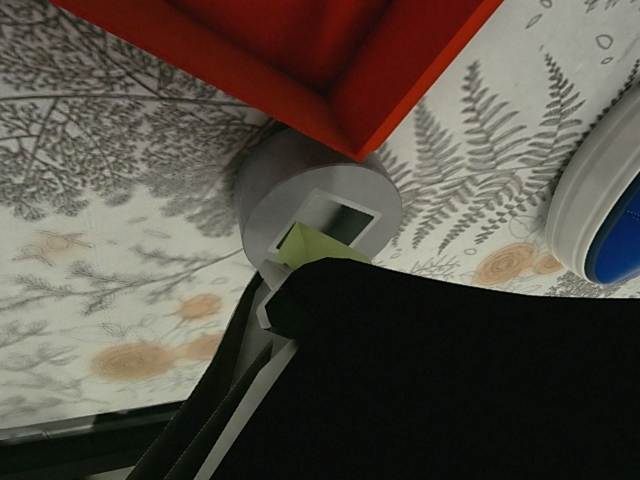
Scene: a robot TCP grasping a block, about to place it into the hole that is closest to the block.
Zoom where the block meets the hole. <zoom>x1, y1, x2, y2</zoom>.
<zoom>120, 110, 410, 400</zoom>
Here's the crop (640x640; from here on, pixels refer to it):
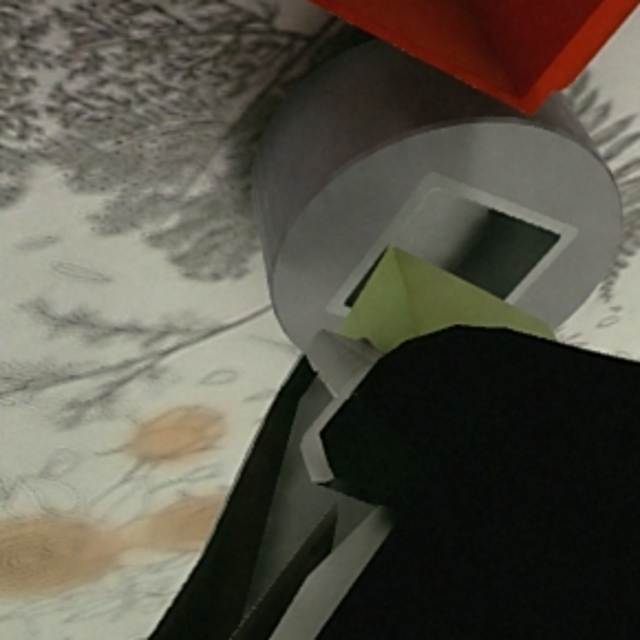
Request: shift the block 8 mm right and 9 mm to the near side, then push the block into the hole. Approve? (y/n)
No. That move goes the wrong way. Swing the block's rear end 23° to the far side, pivoting on its leading end. Shift the block 8 mm right and 9 mm to the far side. Then push it straight in.
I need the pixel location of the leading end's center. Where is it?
[423, 359]
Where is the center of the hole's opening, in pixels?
[453, 270]
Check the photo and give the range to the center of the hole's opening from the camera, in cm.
13.8 cm
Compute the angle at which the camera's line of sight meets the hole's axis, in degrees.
48°
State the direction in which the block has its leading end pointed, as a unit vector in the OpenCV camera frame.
[-0.17, -0.41, 0.90]
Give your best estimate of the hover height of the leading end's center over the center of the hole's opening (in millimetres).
22 mm
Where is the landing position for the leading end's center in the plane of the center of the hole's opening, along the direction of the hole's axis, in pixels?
[388, 248]
